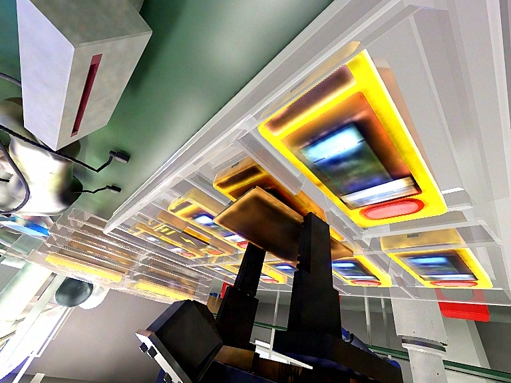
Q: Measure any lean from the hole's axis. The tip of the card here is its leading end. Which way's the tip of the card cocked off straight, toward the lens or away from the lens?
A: Away
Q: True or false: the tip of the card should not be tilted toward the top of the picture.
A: False
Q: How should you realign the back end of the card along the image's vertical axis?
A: Tilt it down
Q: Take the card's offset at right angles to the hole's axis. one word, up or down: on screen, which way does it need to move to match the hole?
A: down
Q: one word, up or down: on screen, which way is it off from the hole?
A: up
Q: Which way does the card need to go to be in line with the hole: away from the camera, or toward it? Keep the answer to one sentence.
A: It needs to go away from the camera.
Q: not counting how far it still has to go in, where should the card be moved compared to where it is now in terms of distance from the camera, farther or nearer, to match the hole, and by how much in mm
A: farther, 1.5 mm
